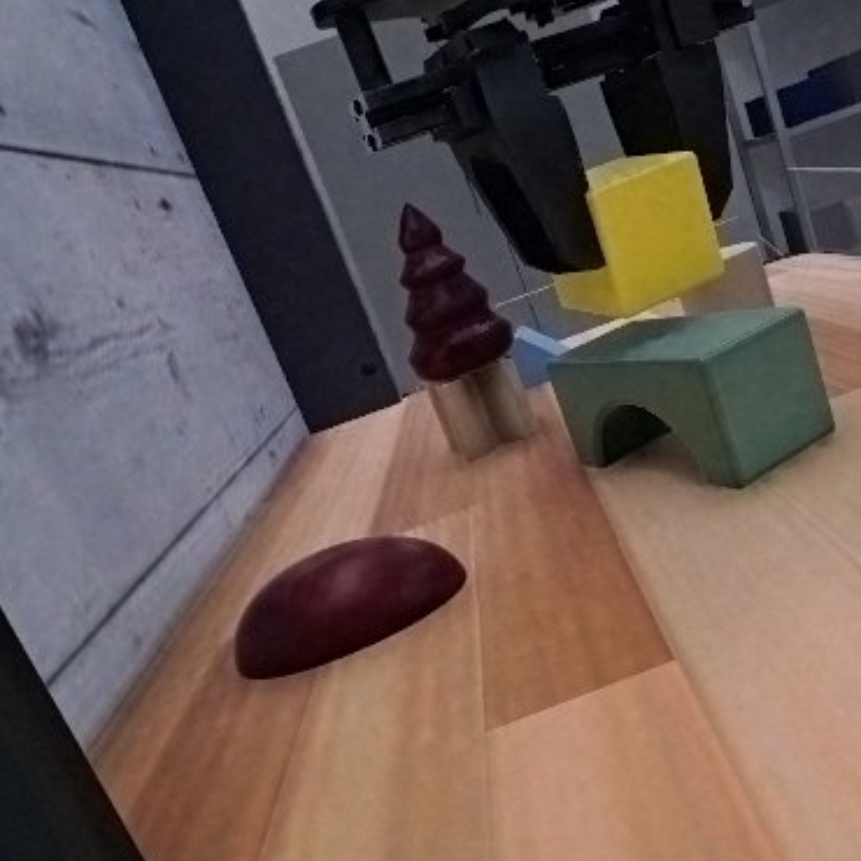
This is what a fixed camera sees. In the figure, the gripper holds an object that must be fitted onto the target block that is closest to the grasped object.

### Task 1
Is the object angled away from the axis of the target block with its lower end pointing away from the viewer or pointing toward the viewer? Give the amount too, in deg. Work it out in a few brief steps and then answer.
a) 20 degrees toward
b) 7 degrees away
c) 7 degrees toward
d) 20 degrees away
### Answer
If it were straight, the object would be seen about 82° from end-on
It's seen about 75° from end-on
Its rear end leans 82 - 75 = 7° toward the viewer, so its lower end points away from the viewer
Final answer: b

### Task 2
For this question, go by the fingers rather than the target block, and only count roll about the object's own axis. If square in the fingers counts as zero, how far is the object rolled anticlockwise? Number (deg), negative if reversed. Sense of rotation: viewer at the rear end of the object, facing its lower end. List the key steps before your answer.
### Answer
Across its lower end, its midline runs from (591, 315) to (689, 270)
Square in the fingers, that would run from (592, 315) to (688, 270)
So it's rolled about 2° clockwise
Final answer: -2

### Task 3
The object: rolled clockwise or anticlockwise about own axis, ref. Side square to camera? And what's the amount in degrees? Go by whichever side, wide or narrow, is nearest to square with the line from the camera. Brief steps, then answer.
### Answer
Across its lower end, its midline runs from (591, 315) to (689, 270)
Square to the camera, that would run from (582, 309) to (702, 275)
So it's rolled about 31° anticlockwise
Final answer: anticlockwise, 31 degrees

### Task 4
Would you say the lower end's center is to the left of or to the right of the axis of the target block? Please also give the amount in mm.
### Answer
left, 1.0 mm
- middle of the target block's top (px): (660, 335)
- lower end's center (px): (641, 292)
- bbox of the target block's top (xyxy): [540, 302, 804, 361]
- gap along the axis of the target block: 8.8 mm
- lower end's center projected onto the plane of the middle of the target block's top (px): (652, 326)
